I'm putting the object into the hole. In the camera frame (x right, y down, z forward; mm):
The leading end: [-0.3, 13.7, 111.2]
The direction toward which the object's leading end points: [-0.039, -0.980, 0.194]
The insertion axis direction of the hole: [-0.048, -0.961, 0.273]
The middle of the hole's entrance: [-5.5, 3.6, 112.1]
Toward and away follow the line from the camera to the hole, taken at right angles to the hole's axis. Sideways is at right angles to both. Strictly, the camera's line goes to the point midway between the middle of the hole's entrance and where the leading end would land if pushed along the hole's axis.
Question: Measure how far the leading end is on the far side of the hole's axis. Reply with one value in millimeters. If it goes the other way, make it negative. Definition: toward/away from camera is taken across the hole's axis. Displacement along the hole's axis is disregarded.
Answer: 1.8
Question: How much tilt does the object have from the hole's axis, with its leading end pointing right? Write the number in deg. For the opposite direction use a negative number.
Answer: 0
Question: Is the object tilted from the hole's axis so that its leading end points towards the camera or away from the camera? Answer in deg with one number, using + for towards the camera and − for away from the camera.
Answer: 5
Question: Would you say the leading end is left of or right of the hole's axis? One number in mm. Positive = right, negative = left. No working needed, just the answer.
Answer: 4.8
